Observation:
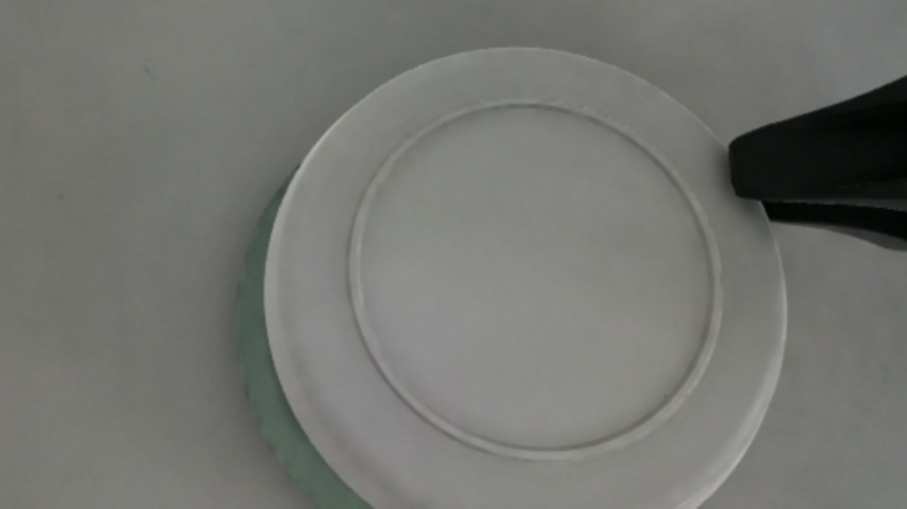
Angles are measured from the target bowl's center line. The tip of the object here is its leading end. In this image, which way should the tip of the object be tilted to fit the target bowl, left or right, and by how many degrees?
Left, 2 degrees
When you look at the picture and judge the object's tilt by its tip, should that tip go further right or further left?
The tip should go further left.
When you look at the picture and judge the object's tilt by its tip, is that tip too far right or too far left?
The tip is too far right.
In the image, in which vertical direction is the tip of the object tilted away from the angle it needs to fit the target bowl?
Down
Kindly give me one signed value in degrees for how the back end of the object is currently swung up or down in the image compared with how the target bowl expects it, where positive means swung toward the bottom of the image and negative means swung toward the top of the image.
-6°
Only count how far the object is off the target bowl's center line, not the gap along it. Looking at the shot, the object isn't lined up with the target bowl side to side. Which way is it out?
Right
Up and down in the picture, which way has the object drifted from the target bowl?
Up
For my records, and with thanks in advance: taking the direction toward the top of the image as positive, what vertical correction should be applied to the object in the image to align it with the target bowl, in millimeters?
-9.0 mm
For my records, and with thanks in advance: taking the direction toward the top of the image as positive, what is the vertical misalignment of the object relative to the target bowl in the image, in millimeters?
+9.0 mm
